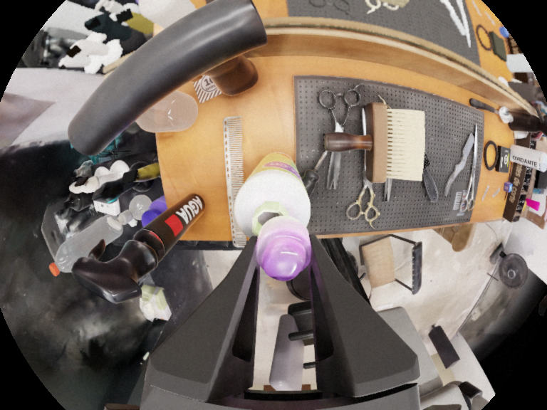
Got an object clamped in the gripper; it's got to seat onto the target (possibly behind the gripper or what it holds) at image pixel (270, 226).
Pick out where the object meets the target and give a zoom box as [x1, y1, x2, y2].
[230, 200, 350, 320]
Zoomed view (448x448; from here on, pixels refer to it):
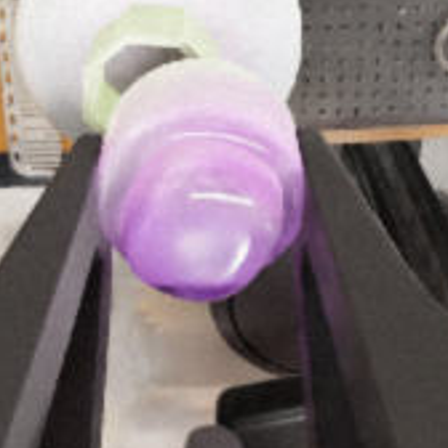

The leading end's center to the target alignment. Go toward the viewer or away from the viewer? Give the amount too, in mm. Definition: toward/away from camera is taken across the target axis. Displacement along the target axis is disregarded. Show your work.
Leading end at (201, 141), target at (150, 99)
Gap along the axis ≈ 7.2 mm
Pushed straight on, it lands at (201, 119)
Its miss has a component of 16.5 px away from the viewer
Scale that way ≈ 5.74 px/mm
Offset = 16.5 / 5.74 = 2.9 mm
Answer: 2.9 mm toward

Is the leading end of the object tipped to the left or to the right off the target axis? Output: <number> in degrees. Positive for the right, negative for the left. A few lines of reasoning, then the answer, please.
Leading end at (201, 141)
20 mm back along its center line: (199, 218)
If it were straight, that would be at (202, 219)
The difference has a component of 2.8 px to the left
At about 8.12 px/mm, that's 2.8 / 8.12 = 0.3 mm
Its tail end leans asin(0.3 / 20) = 1° that way, so its leading end points to the right
Answer: 1

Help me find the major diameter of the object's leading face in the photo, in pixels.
187

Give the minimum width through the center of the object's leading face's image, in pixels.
162

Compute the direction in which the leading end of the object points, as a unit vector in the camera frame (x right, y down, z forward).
[0.06, -0.33, 0.94]

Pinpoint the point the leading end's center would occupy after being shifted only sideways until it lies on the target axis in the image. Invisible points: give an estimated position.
(147, 121)

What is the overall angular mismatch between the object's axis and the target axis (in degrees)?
1
